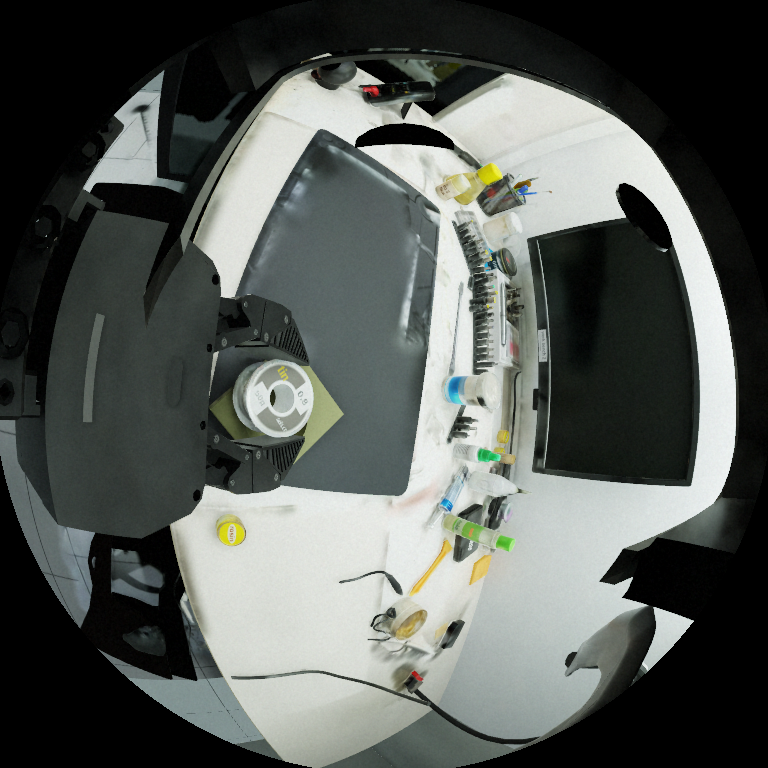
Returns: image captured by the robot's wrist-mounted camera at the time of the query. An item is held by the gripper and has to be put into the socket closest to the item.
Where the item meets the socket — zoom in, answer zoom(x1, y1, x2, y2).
zoom(150, 280, 350, 480)
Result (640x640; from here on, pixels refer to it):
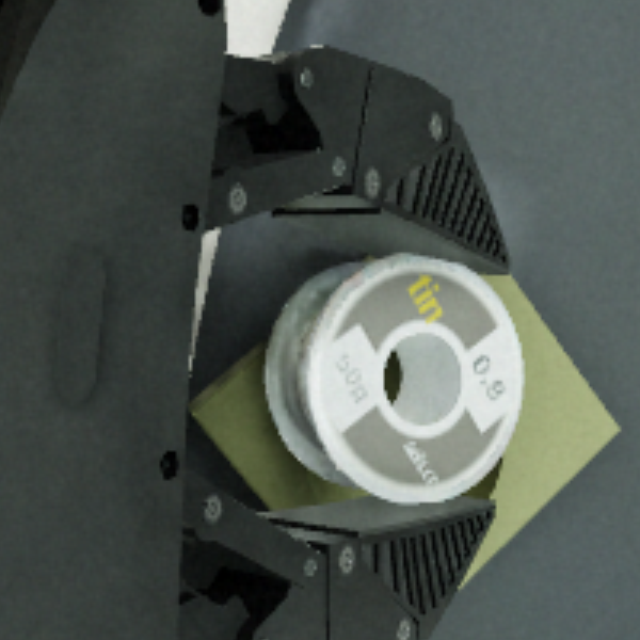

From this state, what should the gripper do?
Tilt the item's rear end 12.9° left, pivoting on its leading end. Shift the item 12.5 mm right and 18.2 mm toward the bottom of the picture. Then slide it straight in.

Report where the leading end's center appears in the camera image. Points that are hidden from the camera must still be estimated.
(366, 375)

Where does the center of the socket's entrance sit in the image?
(405, 443)

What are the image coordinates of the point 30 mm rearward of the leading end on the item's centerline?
(423, 381)

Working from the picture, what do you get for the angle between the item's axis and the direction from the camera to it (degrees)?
26.1°

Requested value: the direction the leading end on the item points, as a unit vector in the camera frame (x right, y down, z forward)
[-0.78, -0.01, 0.62]

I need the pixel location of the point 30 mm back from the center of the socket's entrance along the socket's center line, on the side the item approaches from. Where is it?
(439, 455)

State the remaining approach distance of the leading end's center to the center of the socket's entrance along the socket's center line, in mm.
Can't tell exactly from this far: about 0 to 17 mm. A closer look would help.

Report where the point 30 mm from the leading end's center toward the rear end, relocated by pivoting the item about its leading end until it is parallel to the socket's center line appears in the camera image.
(395, 379)

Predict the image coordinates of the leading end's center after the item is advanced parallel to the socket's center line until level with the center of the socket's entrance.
(360, 374)

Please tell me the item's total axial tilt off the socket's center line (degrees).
13.0°
